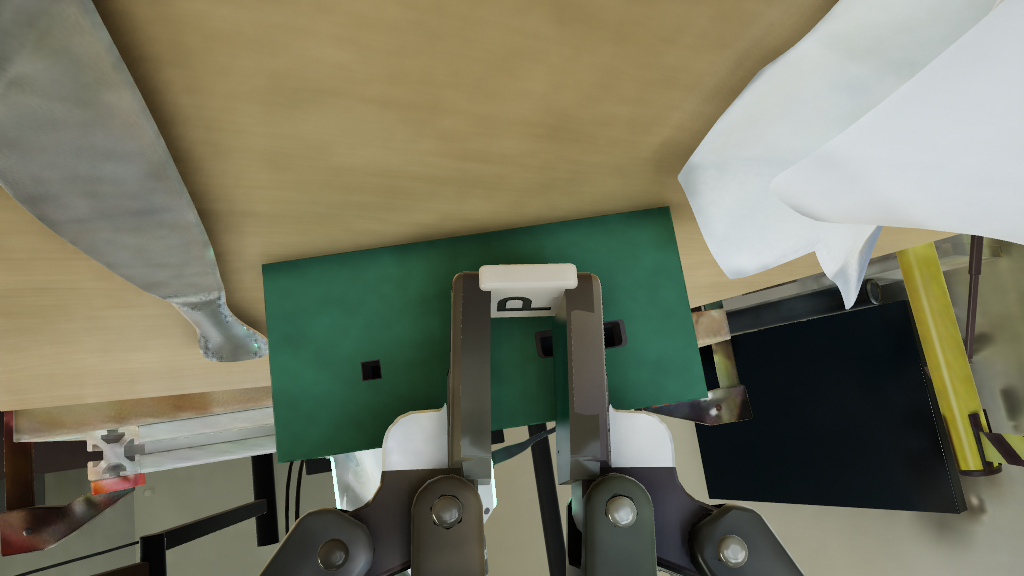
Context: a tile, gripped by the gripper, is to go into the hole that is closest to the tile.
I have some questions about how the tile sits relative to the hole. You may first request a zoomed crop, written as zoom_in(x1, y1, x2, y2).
zoom_in(370, 170, 670, 470)
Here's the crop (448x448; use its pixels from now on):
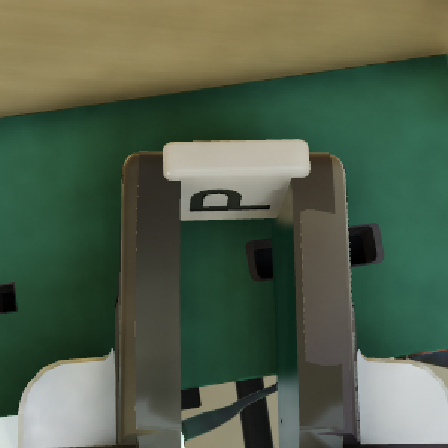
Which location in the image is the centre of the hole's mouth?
(315, 252)
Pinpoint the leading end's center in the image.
(226, 205)
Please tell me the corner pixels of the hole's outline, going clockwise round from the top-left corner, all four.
(252, 243), (371, 225), (378, 261), (258, 279)
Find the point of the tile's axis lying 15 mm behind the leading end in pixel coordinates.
(235, 167)
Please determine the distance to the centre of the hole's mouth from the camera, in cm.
16.2 cm
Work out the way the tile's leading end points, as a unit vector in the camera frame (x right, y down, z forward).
[-0.06, 0.36, 0.93]
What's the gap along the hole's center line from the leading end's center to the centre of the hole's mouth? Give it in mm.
Unclear when looking along the axis: roughly 6 to 24 mm. A look from the side would settle it.
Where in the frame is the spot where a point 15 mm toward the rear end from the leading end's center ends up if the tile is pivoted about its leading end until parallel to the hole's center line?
(228, 186)
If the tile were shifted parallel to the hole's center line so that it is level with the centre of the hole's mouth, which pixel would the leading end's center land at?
(224, 226)
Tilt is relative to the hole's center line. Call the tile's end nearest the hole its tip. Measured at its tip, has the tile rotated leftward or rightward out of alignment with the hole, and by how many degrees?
Leftward, 3°
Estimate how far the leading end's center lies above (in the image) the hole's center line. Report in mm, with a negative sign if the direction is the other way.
+4
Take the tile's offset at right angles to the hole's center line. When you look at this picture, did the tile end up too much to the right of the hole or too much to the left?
left
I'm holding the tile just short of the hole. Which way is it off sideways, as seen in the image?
Left.
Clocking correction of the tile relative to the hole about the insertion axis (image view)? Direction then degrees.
CCW 6 deg
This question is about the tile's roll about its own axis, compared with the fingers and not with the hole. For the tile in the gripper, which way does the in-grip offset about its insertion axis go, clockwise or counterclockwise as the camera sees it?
counterclockwise
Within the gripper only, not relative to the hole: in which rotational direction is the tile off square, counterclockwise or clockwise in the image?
Counterclockwise
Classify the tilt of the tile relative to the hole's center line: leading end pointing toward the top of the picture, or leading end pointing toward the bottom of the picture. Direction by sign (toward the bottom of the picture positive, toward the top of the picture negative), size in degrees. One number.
+10
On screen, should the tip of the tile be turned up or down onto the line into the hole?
up
